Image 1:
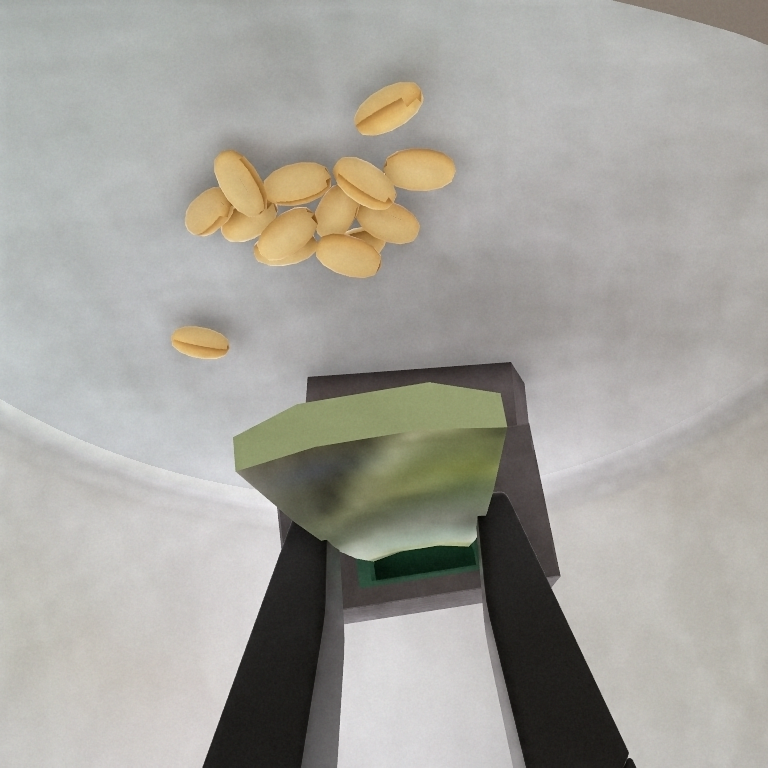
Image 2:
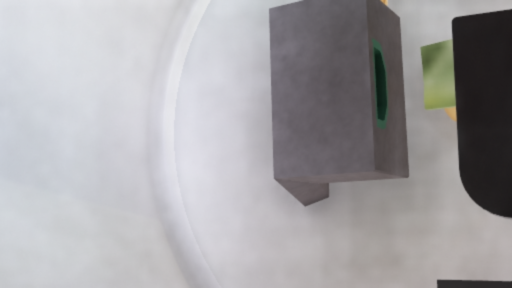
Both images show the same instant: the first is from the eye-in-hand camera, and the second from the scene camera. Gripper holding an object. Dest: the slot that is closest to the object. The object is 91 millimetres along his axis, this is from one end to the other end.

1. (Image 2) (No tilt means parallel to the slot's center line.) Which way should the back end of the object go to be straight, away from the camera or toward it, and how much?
Away from the camera, 1.9 degrees.
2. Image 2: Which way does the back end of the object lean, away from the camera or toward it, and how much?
Toward the camera, 1.9 degrees.
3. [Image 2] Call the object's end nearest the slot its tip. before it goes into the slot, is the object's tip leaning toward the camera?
no
